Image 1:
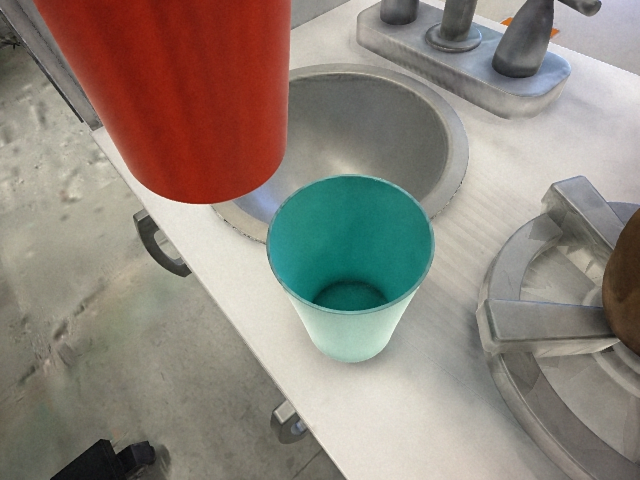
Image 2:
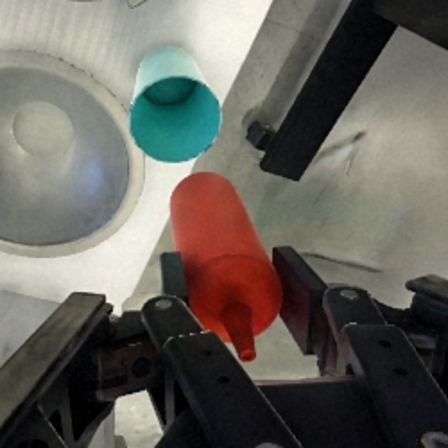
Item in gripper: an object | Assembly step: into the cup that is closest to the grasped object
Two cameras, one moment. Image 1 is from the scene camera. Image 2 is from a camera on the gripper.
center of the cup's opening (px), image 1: (348, 235)
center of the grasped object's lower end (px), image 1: (208, 143)
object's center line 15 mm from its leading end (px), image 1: (194, 85)
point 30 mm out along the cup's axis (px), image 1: (348, 159)
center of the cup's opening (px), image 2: (175, 122)
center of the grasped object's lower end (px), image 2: (203, 203)
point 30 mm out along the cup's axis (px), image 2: (179, 148)
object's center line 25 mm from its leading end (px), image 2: (209, 224)
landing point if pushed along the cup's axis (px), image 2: (196, 168)
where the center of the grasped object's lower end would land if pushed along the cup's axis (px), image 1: (246, 231)

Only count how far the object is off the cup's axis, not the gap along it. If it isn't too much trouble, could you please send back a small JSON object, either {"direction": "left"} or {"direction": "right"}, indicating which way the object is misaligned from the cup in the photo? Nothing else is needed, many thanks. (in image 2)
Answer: {"direction": "right"}

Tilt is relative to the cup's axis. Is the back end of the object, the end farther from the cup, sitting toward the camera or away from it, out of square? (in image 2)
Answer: Toward the camera

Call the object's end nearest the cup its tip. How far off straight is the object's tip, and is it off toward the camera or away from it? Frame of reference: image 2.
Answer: 11°, away from the camera

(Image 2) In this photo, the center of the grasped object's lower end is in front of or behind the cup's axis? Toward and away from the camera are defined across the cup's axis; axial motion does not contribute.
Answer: behind

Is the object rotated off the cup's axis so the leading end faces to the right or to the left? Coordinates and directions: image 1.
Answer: left
